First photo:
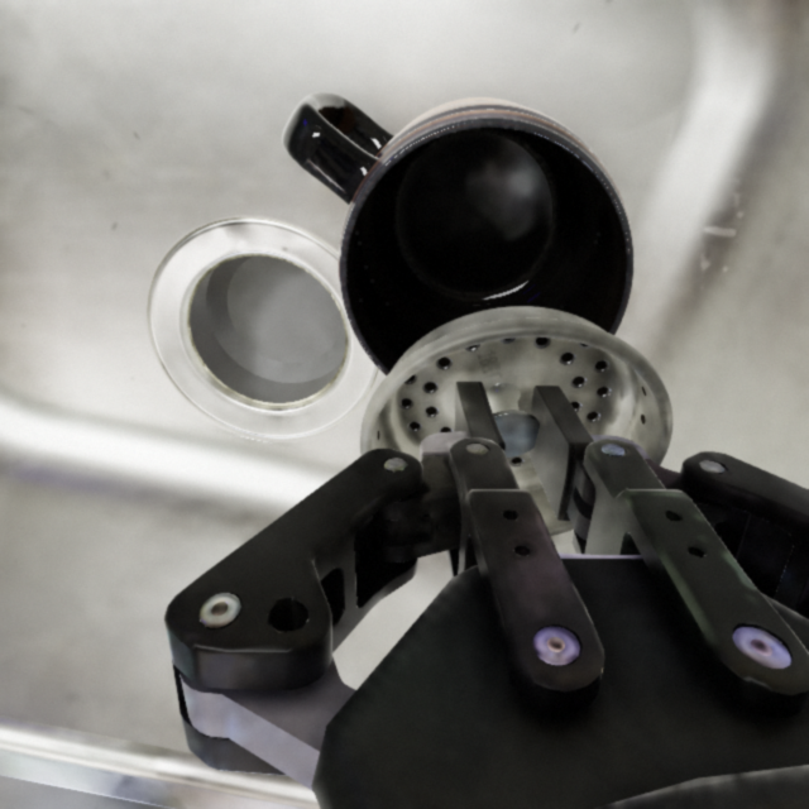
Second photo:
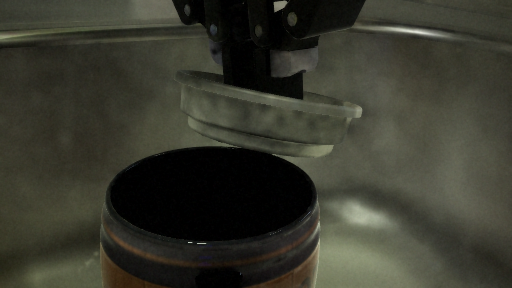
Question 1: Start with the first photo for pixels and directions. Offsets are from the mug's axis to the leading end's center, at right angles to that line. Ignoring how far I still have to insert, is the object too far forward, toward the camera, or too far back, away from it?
It's too far back.
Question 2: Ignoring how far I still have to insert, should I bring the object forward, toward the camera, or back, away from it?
I should bring it forward.
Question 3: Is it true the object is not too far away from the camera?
No
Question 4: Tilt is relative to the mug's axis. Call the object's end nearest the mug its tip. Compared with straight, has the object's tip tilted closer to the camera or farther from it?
Closer to the camera.
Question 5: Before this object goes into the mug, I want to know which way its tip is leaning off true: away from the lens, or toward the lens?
Toward the lens
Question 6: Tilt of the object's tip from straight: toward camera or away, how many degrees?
Toward, 15°
